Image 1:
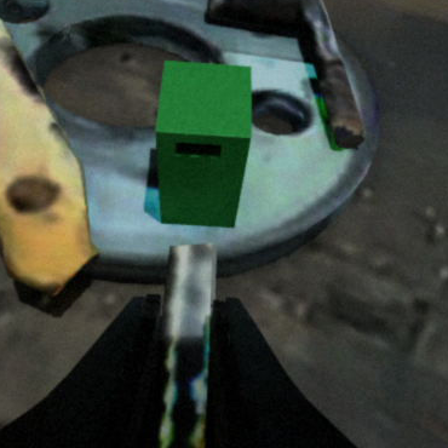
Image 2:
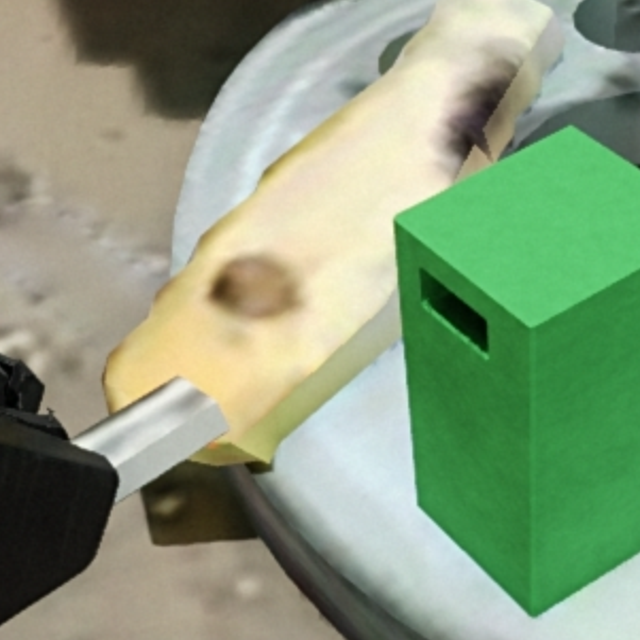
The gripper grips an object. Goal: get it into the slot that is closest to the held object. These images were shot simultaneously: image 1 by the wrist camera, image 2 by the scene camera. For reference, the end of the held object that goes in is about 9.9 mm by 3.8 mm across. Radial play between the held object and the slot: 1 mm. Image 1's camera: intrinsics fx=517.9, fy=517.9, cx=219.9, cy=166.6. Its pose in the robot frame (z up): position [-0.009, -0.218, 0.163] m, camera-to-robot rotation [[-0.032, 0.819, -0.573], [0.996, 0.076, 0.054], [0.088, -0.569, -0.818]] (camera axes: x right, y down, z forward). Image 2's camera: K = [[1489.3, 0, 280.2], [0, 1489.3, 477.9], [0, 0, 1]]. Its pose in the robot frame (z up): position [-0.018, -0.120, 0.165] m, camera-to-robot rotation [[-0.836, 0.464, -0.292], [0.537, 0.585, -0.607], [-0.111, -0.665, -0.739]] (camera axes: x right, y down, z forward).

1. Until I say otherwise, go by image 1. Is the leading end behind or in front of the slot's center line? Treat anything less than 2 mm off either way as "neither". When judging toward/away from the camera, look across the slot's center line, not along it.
in front
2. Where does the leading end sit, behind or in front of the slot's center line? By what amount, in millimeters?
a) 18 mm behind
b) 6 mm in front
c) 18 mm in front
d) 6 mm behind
b
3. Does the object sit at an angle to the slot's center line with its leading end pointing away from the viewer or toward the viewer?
toward
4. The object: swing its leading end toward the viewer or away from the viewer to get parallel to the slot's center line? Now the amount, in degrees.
away, 6°
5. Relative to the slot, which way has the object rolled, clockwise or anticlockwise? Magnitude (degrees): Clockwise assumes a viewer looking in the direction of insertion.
anticlockwise, 20°
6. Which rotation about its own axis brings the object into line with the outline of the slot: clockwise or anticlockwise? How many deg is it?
clockwise, 20°
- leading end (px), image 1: [193, 247]
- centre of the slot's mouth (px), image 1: [197, 150]
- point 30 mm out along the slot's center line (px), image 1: [190, 258]
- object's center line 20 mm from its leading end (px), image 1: [186, 345]
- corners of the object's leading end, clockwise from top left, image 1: [169, 245], [212, 242], [217, 249], [175, 251]
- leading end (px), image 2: [204, 401]
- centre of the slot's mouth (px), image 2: [453, 312]
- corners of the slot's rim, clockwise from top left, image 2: [418, 264], [487, 320], [488, 362], [421, 305]
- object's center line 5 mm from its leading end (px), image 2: [161, 427]
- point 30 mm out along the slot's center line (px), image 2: [214, 441]
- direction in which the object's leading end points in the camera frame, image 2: [0.82, -0.53, 0.21]
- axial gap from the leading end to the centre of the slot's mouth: 30 mm
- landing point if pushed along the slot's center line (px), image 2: [454, 269]
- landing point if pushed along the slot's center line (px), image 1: [200, 135]
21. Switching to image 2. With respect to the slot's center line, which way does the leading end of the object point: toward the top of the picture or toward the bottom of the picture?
up
